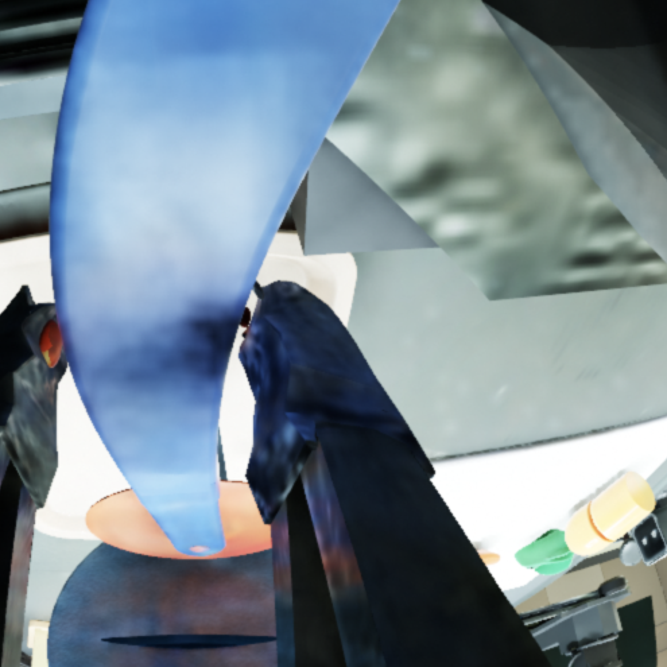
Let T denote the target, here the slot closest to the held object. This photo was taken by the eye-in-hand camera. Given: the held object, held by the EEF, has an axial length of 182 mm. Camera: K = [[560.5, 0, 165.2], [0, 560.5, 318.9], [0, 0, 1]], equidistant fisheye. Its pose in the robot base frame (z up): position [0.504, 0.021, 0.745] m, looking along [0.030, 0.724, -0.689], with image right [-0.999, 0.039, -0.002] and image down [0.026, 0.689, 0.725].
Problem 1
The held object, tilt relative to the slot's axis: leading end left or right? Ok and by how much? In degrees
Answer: 0°
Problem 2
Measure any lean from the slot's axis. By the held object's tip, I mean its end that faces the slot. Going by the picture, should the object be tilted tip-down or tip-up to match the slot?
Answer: tip-down
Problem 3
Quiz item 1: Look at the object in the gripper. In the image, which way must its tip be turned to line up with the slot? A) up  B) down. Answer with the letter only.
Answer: B
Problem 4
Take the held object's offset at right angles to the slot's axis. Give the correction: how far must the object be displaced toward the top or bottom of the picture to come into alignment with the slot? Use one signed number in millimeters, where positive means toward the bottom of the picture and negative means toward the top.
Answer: +27 mm
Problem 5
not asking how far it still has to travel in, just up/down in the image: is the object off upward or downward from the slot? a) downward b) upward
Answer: b
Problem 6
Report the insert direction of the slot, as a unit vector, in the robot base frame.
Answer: [0.01, 1.00, 0.00]
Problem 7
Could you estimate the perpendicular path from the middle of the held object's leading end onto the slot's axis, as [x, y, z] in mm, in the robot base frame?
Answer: [2.1, 0.0, 26.5]
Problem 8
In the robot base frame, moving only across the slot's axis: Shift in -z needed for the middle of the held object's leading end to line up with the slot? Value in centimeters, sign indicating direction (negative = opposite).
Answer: -2.7
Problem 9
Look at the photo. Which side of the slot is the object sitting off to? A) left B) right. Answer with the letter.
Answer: B
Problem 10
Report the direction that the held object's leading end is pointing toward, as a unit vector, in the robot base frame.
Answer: [0.01, 1.00, -0.03]
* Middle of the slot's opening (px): (191, 641)
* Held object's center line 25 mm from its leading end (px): (199, 531)
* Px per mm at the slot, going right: 3.4
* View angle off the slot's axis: 11°
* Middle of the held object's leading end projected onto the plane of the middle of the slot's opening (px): (196, 560)
